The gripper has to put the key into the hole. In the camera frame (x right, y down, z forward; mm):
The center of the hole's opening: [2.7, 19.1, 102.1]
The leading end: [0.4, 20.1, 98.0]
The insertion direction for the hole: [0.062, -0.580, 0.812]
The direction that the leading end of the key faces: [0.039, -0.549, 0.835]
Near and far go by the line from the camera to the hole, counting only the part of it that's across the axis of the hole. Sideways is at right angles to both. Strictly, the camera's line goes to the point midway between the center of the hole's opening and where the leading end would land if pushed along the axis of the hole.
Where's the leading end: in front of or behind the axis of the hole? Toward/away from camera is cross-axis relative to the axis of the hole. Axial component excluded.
in front
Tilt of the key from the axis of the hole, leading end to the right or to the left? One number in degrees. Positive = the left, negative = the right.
1
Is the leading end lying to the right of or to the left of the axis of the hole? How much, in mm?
left, 2.2 mm
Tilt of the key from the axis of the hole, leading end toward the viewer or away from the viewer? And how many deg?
away, 2°
